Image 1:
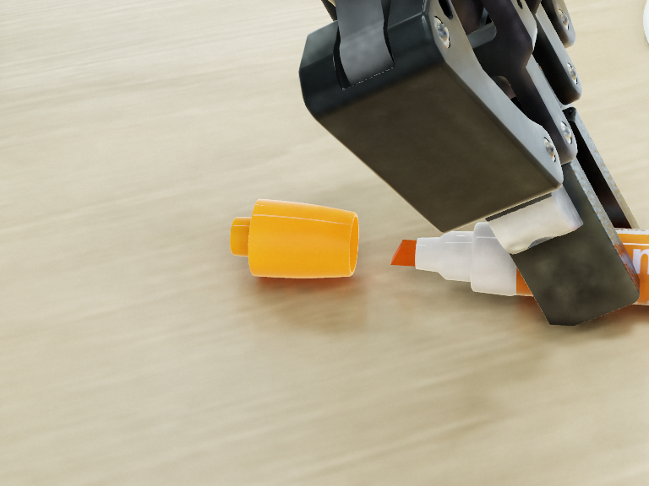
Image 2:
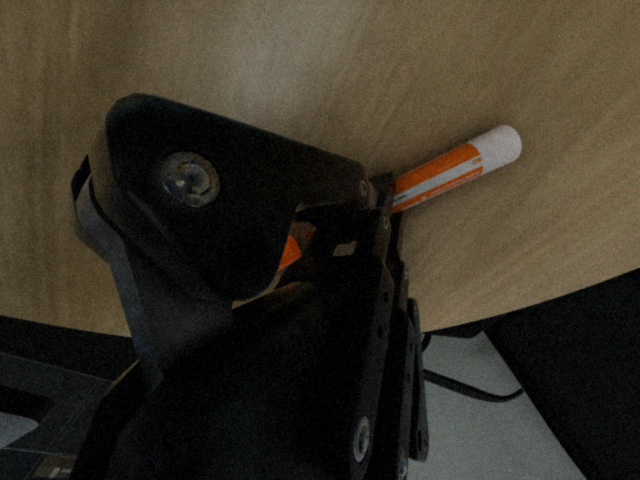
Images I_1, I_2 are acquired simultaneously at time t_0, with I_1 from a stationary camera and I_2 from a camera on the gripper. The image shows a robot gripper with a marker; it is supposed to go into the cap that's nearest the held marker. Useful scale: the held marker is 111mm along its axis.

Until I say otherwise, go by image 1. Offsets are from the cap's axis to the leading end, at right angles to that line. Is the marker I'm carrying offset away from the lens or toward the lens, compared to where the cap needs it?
It's offset away from the lens.
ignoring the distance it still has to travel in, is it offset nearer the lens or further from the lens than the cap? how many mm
further from the lens, 2 mm
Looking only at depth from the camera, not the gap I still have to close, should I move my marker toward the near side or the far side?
Toward the near side.
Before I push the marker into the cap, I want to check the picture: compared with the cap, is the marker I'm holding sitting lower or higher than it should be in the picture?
lower
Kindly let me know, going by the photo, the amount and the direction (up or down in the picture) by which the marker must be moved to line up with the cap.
Up, 2 mm
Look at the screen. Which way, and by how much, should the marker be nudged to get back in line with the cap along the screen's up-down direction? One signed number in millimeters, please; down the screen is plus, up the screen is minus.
-2 mm
